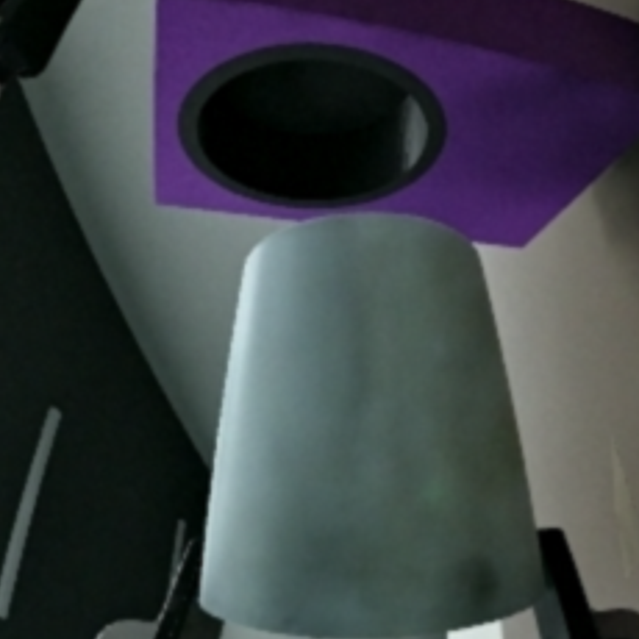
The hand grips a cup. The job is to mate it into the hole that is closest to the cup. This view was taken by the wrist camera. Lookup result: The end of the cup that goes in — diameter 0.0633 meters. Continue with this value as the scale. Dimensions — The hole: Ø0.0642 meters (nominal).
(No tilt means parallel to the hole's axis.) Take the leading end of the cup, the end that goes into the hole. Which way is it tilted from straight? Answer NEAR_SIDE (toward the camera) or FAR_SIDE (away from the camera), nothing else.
NEAR_SIDE
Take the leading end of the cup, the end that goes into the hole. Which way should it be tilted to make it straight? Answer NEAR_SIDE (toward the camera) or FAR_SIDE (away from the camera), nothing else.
FAR_SIDE
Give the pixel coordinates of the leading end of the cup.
[362, 253]
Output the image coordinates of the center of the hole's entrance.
[311, 140]
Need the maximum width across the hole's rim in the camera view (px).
230 px
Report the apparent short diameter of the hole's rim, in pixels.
140 px
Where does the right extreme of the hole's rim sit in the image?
[425, 140]
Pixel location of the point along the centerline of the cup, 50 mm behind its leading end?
[368, 458]
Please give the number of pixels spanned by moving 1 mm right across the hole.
3.6
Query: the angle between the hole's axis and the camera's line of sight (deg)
53°
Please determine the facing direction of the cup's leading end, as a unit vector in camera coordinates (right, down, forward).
[-0.02, -0.92, 0.39]
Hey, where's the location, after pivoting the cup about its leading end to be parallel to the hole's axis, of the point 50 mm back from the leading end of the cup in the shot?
[367, 456]
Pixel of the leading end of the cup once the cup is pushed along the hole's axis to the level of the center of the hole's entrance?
[360, 138]
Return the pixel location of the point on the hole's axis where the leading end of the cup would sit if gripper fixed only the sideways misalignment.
[308, 254]
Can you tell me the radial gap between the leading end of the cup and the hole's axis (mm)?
13.5 mm
